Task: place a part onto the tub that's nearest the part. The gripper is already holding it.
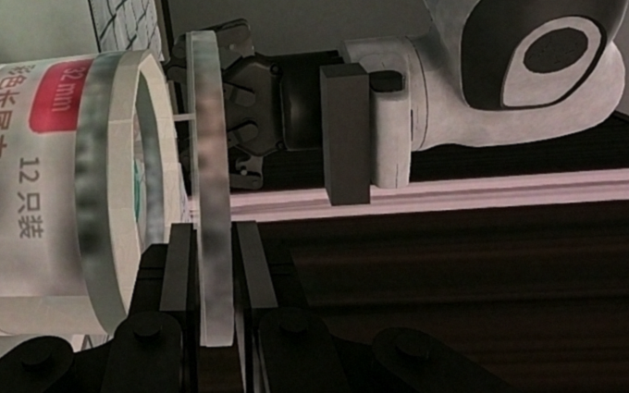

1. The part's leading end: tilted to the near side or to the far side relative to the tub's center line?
near side

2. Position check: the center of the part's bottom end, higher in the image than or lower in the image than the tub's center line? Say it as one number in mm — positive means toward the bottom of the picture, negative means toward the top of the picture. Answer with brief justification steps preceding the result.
Leading end at (193, 179), tub at (161, 185)
Gap along the axis ≈ 12.8 mm
Pushed straight on, it lands at (157, 182)
Its miss has a component of 3.8 px toward the top of the picture
Scale that way ≈ 2.86 px/mm
Offset = 3.8 / 2.86 = 1.3 mm
Answer: -1.3

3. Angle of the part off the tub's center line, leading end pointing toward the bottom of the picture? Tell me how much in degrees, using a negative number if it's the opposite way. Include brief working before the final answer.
Leading end at (193, 179)
10 mm back along its center line: (222, 178)
If it were straight, that would be at (222, 177)
The difference has a component of 0.7 px toward the bottom of the picture
At about 2.97 px/mm, that's 0.7 / 2.97 = 0.2 mm
Its tail end leans asin(0.2 / 10) = 1° that way, so its leading end points toward the top of the picture
Answer: -1

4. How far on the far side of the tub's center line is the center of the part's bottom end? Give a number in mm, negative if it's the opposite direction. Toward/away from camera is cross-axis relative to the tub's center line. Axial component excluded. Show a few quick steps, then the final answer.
Leading end at (193, 179), tub at (161, 185)
Gap along the axis ≈ 12.8 mm
Pushed straight on, it lands at (157, 182)
Its miss has a component of 4.5 px to the near side
Scale that way ≈ 0.49 px/mm
Offset = 4.5 / 0.49 = 9.2 mm
Answer: -9.2

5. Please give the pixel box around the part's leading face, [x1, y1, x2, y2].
[186, 32, 200, 345]

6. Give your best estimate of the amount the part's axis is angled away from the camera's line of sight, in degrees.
89

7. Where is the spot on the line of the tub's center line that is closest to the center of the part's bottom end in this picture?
(196, 183)
